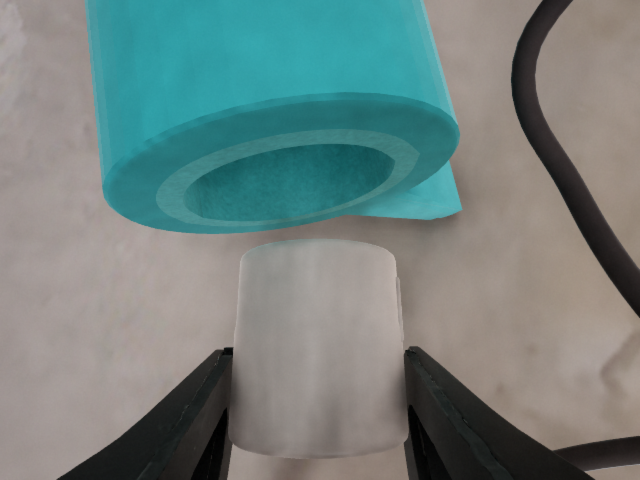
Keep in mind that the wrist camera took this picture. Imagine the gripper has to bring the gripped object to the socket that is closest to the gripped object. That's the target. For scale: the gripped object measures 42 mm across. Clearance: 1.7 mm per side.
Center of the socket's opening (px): [291, 191]
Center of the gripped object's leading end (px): [318, 260]
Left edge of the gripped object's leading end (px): [242, 261]
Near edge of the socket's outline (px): [280, 148]
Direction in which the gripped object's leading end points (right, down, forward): [0.00, -0.95, 0.30]
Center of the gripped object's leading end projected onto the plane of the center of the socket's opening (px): [308, 212]
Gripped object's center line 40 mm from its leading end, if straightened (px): [347, 413]
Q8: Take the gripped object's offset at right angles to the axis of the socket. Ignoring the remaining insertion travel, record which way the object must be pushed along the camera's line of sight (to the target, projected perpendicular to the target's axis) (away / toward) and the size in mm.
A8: Toward, 21 mm
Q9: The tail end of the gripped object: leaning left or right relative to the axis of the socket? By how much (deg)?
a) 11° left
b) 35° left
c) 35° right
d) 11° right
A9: a
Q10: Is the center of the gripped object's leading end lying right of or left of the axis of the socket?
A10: Right
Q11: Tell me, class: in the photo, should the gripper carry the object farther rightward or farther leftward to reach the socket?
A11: It should carry it farther leftward.
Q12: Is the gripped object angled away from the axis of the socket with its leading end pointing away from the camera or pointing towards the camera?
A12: Away
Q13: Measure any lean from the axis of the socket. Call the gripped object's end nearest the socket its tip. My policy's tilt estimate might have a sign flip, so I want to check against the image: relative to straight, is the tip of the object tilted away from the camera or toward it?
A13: The tip is tilted away from the camera.
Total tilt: 13°
